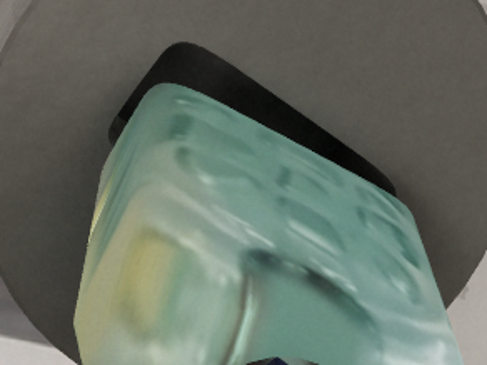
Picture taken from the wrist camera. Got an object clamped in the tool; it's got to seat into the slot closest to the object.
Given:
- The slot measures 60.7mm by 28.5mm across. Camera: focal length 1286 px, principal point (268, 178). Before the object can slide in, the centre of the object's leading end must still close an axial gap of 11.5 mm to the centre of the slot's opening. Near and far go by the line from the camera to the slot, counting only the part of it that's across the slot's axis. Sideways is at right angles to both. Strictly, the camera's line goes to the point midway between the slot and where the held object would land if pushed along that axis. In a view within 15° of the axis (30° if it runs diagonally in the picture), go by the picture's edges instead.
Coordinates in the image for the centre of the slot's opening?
(257, 167)
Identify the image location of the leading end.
(259, 196)
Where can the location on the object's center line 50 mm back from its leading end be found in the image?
(271, 324)
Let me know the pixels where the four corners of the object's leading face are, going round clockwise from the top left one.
(159, 67), (423, 209), (350, 313), (92, 183)
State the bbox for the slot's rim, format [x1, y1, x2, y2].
[95, 27, 408, 293]
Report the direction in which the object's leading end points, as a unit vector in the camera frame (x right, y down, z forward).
[-0.04, -0.40, 0.92]
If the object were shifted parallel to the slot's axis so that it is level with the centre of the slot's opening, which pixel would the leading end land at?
(247, 177)
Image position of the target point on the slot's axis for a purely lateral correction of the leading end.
(269, 186)
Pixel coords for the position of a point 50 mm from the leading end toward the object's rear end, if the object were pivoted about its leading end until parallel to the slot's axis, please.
(323, 303)
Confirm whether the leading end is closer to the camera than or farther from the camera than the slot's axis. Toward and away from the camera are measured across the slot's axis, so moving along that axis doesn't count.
Farther
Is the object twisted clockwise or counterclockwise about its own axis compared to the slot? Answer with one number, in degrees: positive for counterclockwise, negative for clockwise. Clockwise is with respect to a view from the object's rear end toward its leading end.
8
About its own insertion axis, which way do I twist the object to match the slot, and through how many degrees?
Clockwise, through 8 degrees.
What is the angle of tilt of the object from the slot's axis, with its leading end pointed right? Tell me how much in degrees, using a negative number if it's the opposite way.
10
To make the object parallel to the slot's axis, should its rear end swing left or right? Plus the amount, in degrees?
Right, 10°
